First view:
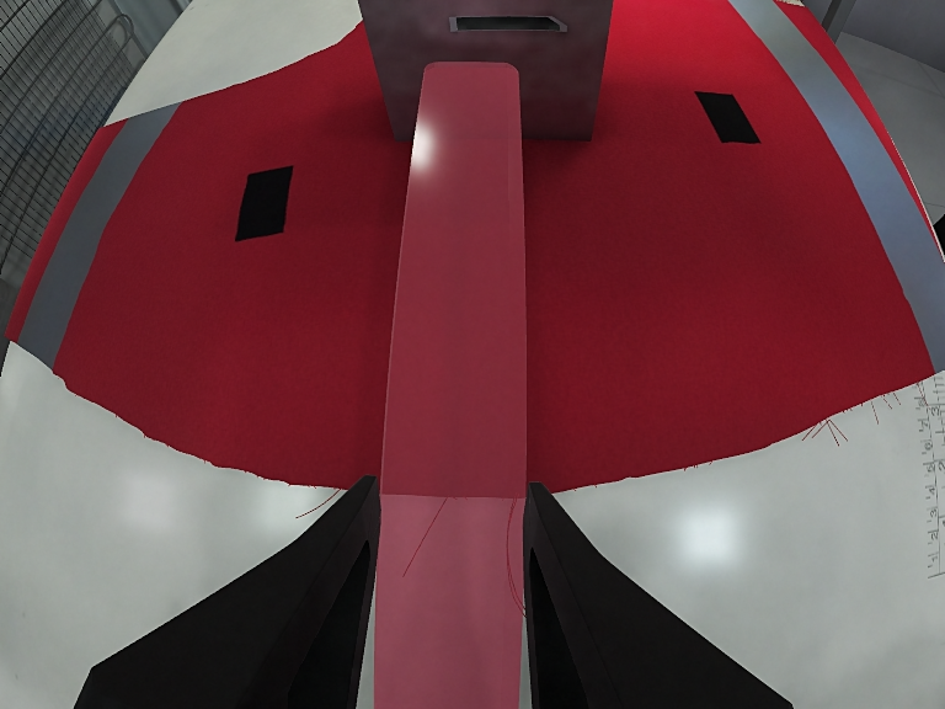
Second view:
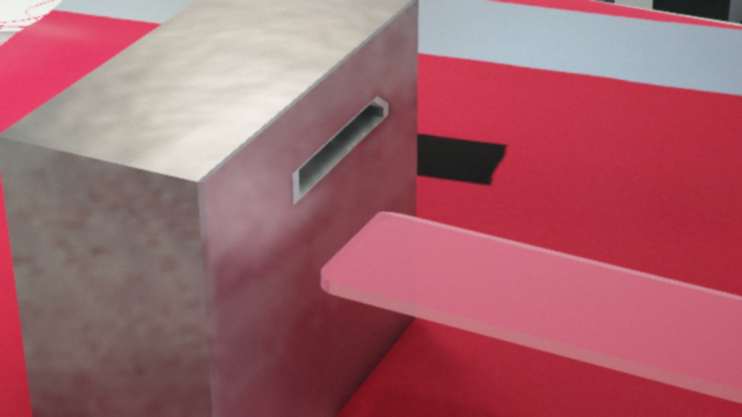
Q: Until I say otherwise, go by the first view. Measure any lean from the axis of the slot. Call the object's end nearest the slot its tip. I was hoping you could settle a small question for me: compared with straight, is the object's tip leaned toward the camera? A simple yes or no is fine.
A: Yes
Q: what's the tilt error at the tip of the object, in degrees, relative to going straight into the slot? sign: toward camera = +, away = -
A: +2°
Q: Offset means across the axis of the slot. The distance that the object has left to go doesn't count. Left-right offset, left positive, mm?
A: 12.8 mm
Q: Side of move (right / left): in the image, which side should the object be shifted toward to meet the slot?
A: Right
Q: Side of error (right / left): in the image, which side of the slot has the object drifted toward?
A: Left
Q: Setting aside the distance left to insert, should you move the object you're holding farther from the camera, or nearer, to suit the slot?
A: Nearer
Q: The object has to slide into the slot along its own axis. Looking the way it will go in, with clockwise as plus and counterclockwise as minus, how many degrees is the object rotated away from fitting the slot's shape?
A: +3°
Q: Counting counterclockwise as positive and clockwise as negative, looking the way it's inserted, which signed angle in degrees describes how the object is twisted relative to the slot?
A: -3°
